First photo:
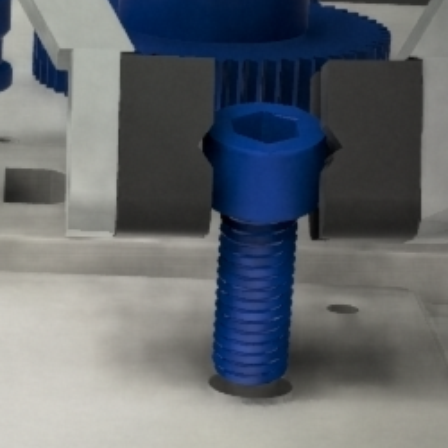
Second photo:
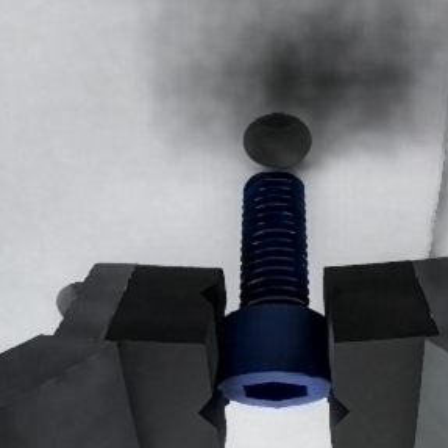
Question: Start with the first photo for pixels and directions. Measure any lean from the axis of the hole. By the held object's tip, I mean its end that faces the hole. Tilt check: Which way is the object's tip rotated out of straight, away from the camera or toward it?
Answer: The tip is rotated 11° away from the camera.
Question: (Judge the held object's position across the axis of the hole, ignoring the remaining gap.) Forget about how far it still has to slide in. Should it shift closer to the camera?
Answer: No
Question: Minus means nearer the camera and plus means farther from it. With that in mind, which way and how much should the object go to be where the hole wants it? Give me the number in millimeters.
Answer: +4.8 mm
